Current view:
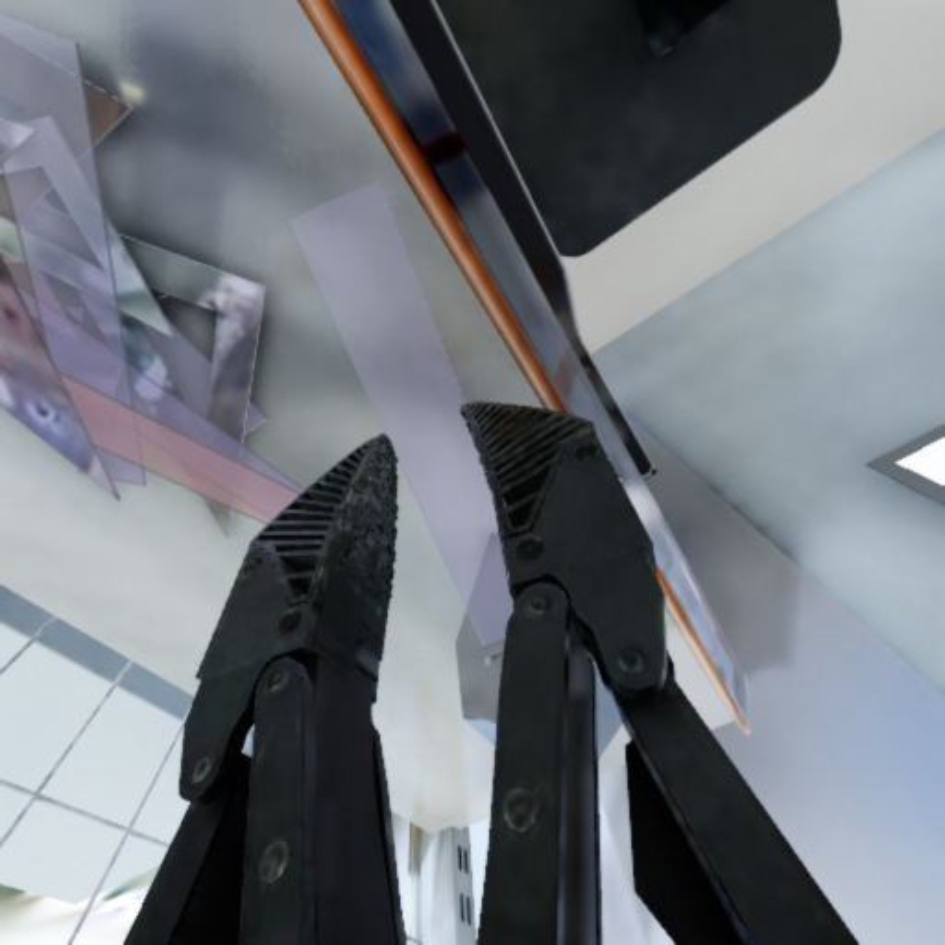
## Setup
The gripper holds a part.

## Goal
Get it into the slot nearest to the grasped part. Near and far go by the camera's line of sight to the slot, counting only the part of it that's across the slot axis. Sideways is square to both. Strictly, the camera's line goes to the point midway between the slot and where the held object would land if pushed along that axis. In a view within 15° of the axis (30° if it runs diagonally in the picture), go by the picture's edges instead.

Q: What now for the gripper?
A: Tilt the part's rear end 15° left and 5° towards the camera, pivoting on its leading end. Move the part 1.1 mm left and 2.7 mm away from the camera. Then guide it straight in.

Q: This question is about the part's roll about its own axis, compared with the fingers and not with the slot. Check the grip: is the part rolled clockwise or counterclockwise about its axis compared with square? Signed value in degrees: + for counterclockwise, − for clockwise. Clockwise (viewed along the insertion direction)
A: 6

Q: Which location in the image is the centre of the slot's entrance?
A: [520, 643]

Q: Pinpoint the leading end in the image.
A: [517, 635]

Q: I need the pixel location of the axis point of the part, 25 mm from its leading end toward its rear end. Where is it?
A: [495, 584]

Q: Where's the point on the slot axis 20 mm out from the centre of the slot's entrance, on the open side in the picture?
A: [496, 615]

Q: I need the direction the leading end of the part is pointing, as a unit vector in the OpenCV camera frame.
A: [0.36, 0.88, 0.31]

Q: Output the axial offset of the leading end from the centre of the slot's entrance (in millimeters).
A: 7.4

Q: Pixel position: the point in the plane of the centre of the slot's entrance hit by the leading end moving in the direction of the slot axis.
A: [526, 645]

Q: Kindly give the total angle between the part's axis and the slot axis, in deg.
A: 16
